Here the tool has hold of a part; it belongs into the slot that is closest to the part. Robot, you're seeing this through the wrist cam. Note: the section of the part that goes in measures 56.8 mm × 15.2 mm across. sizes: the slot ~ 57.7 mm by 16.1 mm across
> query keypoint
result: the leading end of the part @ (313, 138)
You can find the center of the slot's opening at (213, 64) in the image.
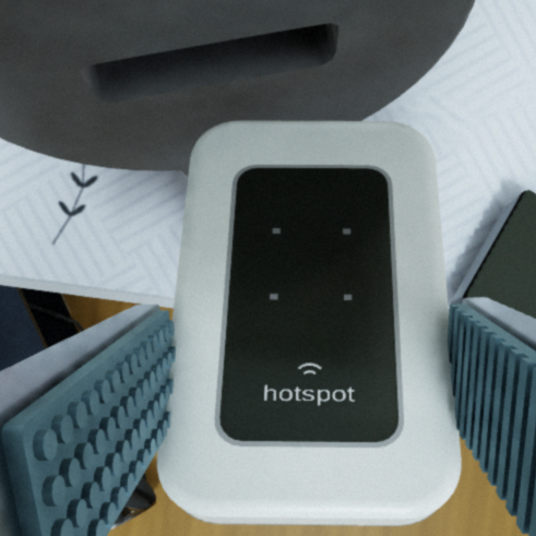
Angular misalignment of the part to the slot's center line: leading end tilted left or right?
right
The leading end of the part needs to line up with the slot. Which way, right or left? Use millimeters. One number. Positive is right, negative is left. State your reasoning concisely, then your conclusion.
Leading end at (313, 138), slot at (213, 64)
Gap along the axis ≈ 17.0 mm
Pushed straight in, it lands at (300, 70)
Its miss has a component of 83.4 px right
Scale that way ≈ 4.22 px/mm
Offset = 83.4 / 4.22 = 19.8 mm
So: -19.8
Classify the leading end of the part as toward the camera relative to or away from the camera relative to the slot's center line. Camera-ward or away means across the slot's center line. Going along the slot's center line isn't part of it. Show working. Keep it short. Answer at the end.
Leading end at (313, 138), slot at (213, 64)
Gap along the axis ≈ 17.0 mm
Pushed straight in, it lands at (300, 70)
Its miss has a component of 22.4 px away from the camera
Scale that way ≈ 2.35 px/mm
Offset = 22.4 / 2.35 = 9.5 mm
So: away
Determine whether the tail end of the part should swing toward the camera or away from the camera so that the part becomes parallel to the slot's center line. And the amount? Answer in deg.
away, 23°
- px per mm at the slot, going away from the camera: 2.5
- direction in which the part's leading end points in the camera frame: [0.01, -0.93, 0.36]
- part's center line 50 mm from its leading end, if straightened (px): (351, 338)
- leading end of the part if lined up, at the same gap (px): (228, 138)
